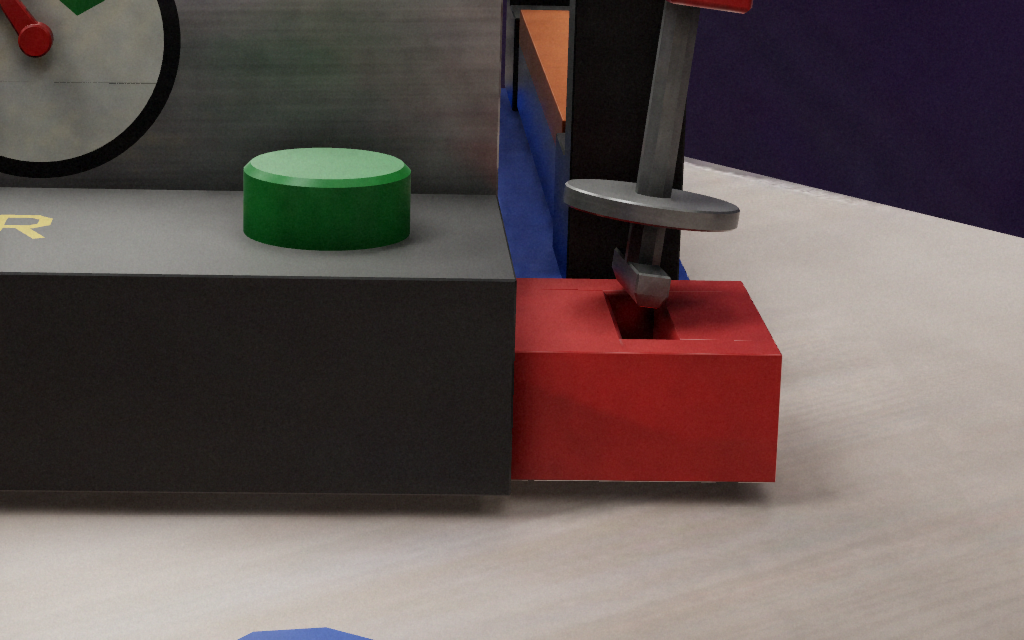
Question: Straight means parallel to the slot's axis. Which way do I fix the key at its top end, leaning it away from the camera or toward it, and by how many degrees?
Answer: Toward the camera, 5.7°
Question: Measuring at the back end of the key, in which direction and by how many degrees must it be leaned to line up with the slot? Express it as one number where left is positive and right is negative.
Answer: +6.5°
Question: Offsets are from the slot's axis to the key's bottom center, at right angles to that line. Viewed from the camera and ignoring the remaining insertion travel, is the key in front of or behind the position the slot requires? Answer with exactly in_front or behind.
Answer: behind
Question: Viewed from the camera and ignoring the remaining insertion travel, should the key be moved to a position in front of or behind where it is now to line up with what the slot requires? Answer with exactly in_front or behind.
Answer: in_front
